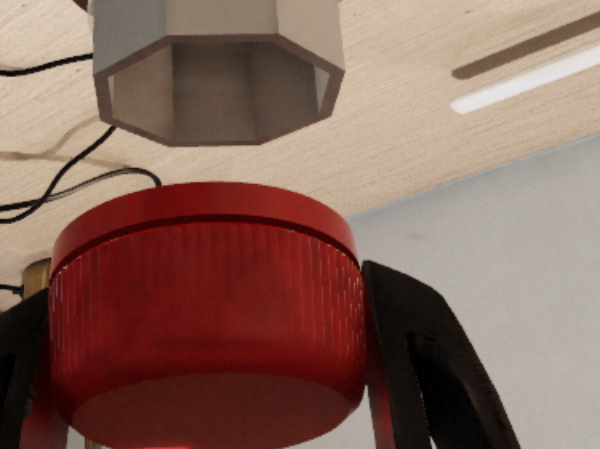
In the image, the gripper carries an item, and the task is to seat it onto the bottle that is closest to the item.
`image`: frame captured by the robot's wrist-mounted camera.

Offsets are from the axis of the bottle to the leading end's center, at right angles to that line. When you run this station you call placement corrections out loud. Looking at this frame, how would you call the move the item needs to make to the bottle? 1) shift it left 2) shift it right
2
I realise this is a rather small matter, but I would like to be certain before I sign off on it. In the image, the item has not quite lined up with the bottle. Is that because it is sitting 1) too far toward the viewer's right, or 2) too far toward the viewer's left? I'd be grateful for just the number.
2
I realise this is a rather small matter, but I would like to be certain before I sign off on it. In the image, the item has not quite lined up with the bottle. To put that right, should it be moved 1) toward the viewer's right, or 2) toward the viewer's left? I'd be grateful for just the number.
1
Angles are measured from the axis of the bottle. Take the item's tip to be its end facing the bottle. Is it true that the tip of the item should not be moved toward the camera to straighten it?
No
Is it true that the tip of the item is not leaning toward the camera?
Yes
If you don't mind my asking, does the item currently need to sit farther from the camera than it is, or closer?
closer
